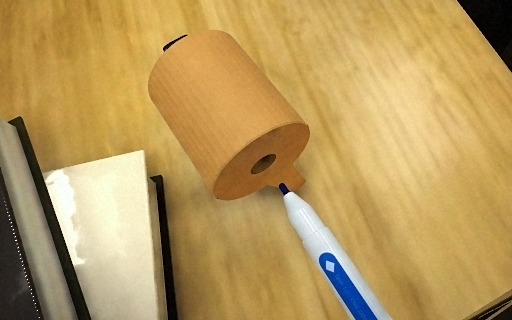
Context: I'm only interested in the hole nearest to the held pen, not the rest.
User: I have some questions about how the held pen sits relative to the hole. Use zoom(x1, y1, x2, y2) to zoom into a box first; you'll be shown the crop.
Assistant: zoom(200, 110, 370, 280)
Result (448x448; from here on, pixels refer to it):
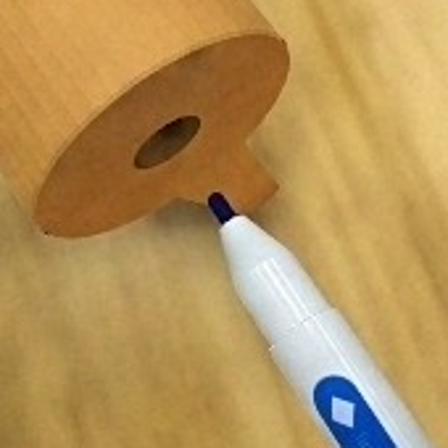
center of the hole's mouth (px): [167, 143]
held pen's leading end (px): [212, 194]
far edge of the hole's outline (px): [175, 154]
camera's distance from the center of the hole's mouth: 14.6 cm
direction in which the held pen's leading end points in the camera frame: [-0.49, -0.75, 0.44]
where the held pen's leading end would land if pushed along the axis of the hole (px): [164, 131]

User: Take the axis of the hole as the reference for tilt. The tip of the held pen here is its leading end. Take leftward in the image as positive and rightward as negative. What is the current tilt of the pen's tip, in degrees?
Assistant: -3°

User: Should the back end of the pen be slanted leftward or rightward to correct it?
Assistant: It should be slanted rightward.

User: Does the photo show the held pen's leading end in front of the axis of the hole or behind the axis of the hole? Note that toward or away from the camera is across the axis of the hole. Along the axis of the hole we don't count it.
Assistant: in front

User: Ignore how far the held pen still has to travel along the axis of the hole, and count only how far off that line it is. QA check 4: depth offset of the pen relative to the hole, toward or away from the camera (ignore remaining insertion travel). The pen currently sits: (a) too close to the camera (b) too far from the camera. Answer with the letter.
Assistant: a
